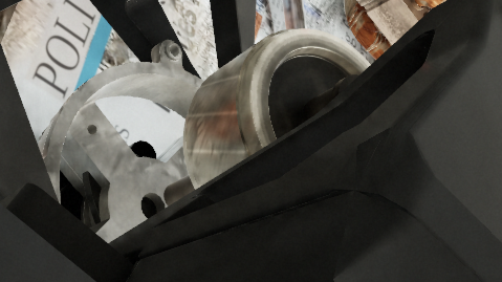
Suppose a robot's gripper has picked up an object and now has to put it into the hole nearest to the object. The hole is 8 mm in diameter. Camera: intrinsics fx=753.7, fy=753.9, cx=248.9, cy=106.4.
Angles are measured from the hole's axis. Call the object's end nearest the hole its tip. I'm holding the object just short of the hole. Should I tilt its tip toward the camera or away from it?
Toward the camera.
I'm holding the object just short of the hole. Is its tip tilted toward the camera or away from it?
Away from the camera.
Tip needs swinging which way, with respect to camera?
Toward the camera.
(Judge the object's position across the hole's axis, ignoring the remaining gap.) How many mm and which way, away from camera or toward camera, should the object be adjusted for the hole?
3.7 mm toward the camera.
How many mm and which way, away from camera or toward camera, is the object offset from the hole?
3.7 mm away from the camera.
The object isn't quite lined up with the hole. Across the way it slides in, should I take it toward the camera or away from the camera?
toward
